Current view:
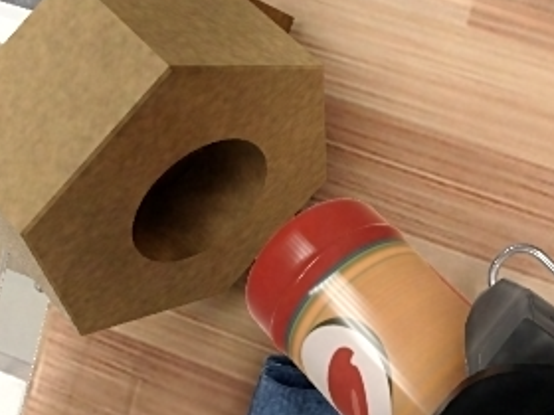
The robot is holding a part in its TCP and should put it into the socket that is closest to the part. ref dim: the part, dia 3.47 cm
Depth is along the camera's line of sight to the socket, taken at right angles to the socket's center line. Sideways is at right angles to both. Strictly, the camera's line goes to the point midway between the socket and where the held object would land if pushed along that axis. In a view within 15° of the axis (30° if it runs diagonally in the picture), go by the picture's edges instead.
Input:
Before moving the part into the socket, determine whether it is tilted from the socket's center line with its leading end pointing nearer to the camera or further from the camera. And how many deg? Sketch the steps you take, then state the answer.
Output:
If it were straight, the part would be seen about 64° from end-on
It's seen about 59° from end-on
Its rear end leans 64 - 59 = 5° nearer to the camera, so its leading end points further from the camera
Answer: 5° further
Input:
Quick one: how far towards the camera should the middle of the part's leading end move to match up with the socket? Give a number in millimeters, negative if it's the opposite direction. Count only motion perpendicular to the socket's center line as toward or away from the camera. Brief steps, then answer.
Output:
Leading end at (306, 254), socket at (203, 202)
Gap along the axis ≈ 32.7 mm
Pushed straight in, it lands at (212, 161)
Its miss has a component of 24.2 px nearer to the camera
Scale that way ≈ 2.56 px/mm
Offset = 24.2 / 2.56 = 9.5 mm
Answer: -9.5
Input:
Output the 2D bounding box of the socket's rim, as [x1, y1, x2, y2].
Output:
[132, 139, 266, 262]
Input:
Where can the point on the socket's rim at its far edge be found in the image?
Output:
(233, 230)
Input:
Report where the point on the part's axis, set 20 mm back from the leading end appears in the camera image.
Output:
(366, 315)
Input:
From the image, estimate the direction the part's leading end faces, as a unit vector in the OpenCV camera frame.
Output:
[-0.69, -0.62, 0.38]
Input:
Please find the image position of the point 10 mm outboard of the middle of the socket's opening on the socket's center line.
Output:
(230, 229)
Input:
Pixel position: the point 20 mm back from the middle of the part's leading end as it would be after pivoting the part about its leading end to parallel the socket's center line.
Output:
(369, 316)
